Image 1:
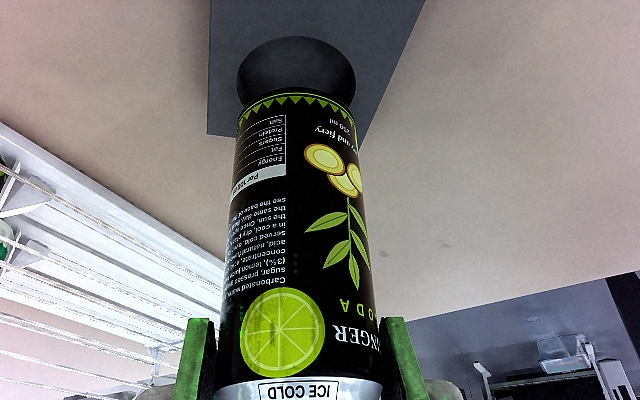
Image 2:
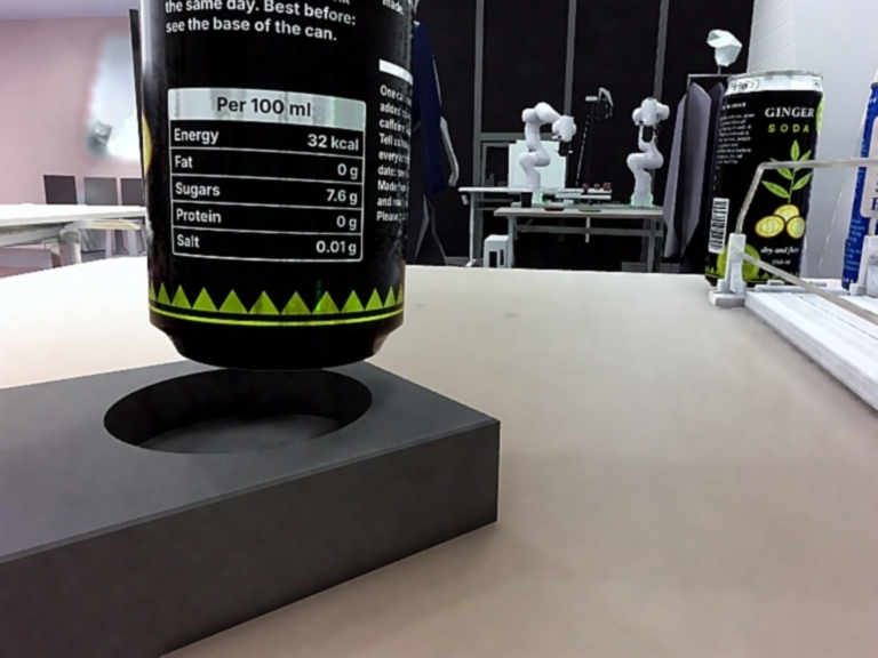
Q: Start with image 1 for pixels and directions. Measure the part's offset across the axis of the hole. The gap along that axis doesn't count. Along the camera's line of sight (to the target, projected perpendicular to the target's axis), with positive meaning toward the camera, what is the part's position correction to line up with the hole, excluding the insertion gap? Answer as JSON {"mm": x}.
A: {"mm": 10}
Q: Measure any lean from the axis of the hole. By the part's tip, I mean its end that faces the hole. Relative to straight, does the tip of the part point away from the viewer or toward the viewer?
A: toward
